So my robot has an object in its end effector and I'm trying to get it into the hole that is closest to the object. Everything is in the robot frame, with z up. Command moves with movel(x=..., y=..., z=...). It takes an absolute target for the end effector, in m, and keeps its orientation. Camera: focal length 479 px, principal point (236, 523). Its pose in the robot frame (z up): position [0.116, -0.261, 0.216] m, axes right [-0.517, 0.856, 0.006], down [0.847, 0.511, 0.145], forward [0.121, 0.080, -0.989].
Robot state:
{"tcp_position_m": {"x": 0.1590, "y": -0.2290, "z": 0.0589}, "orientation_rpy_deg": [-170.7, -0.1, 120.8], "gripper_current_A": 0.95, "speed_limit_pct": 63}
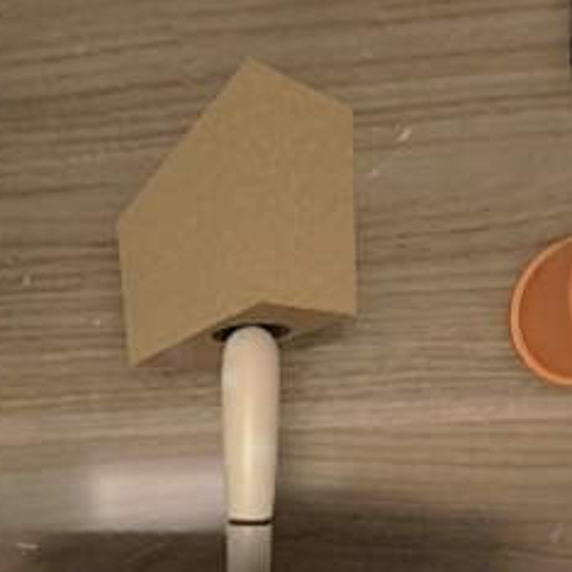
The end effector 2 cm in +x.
movel(x=0.1790, y=-0.2290, z=0.0589)
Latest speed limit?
63%
